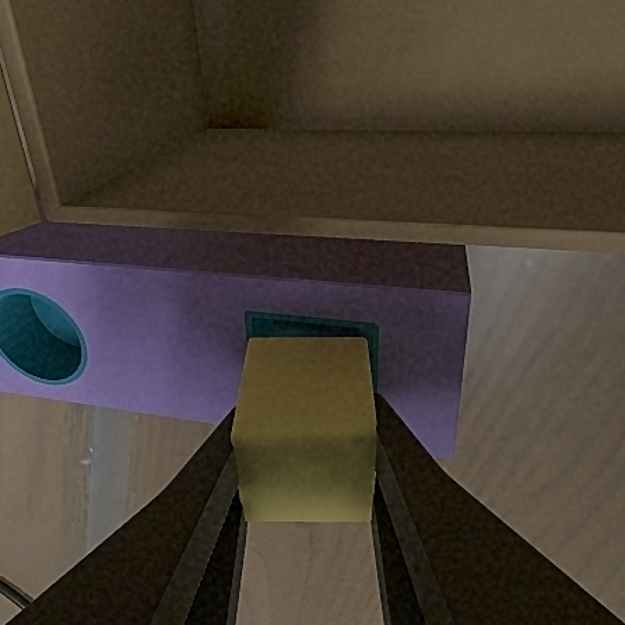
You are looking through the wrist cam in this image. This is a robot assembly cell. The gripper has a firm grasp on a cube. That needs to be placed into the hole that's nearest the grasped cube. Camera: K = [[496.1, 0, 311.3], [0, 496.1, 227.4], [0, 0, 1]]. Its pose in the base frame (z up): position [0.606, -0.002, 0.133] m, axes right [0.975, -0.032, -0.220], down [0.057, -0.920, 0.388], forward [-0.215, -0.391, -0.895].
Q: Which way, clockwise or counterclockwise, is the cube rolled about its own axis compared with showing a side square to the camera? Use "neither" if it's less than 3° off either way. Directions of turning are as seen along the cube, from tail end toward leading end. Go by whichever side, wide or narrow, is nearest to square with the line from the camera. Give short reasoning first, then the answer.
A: Across its leading end, its midline runs from (252, 378) to (364, 378)
Square to the camera, that would run from (252, 376) to (364, 380)
So it's rolled about 2° counterclockwise
Final answer: neither
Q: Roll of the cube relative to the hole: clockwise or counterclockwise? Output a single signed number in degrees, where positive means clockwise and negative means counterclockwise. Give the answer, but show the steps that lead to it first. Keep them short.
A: Across its leading end, its midline runs from (252, 378) to (364, 378)
Matched to the hole, that would run from (253, 379) to (364, 377)
So it's rolled about 2° clockwise
Final answer: 2
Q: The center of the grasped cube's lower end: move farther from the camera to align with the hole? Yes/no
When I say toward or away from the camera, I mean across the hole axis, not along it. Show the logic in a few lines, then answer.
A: Leading end at (308, 378), hole at (311, 372)
Gap along the axis ≈ 4.8 mm
Pushed straight in, it lands at (313, 365)
Its miss has a component of 7.4 px closer to the camera
Scale that way ≈ 3.27 px/mm
Offset = 7.4 / 3.27 = 2.3 mm
Final answer: Yes
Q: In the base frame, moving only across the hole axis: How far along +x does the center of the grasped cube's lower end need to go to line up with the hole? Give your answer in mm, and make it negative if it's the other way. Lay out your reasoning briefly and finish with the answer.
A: Move right ≈ 0.2 mm, along [0.96, -0.29, 0.00]
Move farther from the camera ≈ 2.3 mm, along [-0.29, -0.96, 0.00]
x: 0.2 × 0.96 + 2.3 × -0.29 = -0.5 mm
Final answer: -0.5
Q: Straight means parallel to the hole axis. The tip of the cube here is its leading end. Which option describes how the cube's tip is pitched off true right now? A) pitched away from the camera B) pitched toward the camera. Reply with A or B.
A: B
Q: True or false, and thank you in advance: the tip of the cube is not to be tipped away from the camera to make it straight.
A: False
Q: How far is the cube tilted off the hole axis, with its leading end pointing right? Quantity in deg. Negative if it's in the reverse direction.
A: -13
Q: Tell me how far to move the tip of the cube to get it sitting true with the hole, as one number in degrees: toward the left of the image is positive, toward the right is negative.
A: -13°
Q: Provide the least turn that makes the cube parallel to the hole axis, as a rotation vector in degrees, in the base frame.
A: [-6, -12, 0]
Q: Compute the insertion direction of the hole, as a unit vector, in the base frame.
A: [0.00, 0.00, -1.00]
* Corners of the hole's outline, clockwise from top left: (251, 317), (371, 329), (369, 425), (259, 410)
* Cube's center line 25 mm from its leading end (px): (305, 480)
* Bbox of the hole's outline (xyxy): [251, 317, 371, 425]
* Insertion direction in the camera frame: [0.22, -0.39, 0.90]
